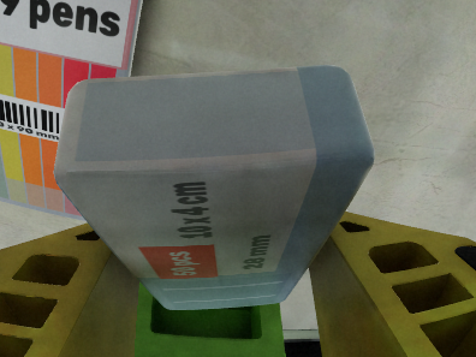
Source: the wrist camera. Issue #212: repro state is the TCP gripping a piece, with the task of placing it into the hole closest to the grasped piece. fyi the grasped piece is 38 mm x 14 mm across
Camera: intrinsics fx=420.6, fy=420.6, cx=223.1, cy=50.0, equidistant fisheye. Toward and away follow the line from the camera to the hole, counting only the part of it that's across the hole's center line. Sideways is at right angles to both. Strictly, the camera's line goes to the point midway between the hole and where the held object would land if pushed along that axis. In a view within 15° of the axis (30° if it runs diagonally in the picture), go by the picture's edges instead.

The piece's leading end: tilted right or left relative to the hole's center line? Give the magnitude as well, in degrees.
Right, 6.3°
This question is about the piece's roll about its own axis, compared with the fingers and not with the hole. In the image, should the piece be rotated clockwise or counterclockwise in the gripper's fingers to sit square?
clockwise
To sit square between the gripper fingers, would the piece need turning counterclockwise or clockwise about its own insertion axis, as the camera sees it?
Clockwise
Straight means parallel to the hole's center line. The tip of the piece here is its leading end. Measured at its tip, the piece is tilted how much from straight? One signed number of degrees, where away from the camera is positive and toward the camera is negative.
+18.8°
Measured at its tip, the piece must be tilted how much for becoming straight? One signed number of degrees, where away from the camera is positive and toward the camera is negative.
-18.8°
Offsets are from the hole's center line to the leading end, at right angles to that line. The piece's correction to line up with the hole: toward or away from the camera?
Toward
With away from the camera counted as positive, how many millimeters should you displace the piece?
-1.2 mm
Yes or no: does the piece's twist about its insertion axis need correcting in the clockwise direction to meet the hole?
Yes
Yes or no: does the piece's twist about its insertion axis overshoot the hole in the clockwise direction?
No
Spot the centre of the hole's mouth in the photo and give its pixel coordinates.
[207, 316]
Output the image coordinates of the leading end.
[223, 288]
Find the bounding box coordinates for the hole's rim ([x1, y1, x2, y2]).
[150, 291, 262, 339]
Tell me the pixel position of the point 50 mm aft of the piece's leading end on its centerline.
[220, 244]
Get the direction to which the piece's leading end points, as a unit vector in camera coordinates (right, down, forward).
[0.02, 0.69, 0.73]
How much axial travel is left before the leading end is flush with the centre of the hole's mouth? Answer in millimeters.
24.8 mm
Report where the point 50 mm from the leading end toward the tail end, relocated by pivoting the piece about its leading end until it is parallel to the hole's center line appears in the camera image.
[275, 201]
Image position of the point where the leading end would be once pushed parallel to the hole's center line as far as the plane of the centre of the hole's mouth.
[207, 313]
